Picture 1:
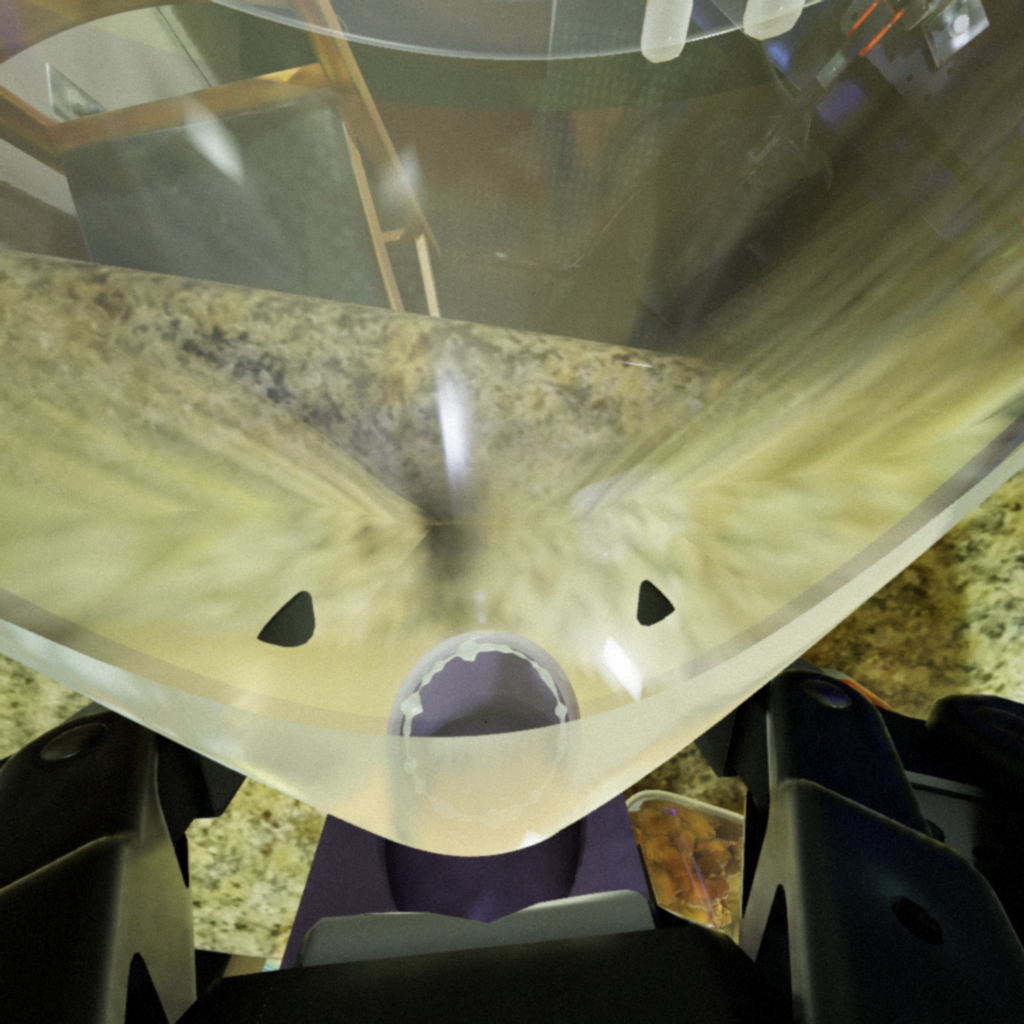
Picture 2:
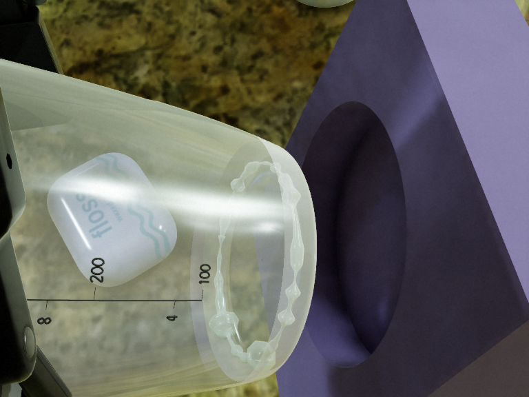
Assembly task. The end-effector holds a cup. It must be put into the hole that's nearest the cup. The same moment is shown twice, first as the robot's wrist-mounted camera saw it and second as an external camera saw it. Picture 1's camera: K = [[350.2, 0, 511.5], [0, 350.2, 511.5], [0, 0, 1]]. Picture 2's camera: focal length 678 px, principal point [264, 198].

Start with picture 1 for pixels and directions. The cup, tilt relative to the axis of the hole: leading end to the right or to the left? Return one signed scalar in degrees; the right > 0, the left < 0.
1
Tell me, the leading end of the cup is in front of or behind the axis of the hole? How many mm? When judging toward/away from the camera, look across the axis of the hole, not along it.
behind, 16 mm
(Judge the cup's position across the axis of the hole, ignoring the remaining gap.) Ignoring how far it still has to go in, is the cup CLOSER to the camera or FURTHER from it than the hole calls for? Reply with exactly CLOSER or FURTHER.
FURTHER
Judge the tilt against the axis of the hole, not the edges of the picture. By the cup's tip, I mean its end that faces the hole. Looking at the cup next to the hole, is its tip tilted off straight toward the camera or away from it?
Its tip is tilted off away from the camera.
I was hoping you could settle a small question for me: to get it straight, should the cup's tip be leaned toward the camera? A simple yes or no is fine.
Yes
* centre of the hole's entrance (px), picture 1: [484, 793]
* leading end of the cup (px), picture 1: [485, 723]
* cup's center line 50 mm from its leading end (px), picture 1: [483, 655]
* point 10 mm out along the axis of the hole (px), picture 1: [484, 782]
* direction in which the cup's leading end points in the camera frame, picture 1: [-0.03, 0.77, 0.64]
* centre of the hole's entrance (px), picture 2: [339, 233]
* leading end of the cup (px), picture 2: [267, 261]
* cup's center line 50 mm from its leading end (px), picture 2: [94, 247]
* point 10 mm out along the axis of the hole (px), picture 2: [305, 232]
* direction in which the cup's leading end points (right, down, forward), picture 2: [0.91, 0.11, 0.40]
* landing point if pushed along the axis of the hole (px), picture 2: [318, 262]
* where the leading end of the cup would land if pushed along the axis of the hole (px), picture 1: [486, 743]
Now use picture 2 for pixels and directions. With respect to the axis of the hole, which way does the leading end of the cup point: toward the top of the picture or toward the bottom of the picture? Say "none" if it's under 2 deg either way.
down
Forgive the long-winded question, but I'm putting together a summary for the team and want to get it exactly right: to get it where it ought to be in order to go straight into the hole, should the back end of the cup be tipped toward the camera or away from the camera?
Away
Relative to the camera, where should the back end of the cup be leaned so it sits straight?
Away from the camera
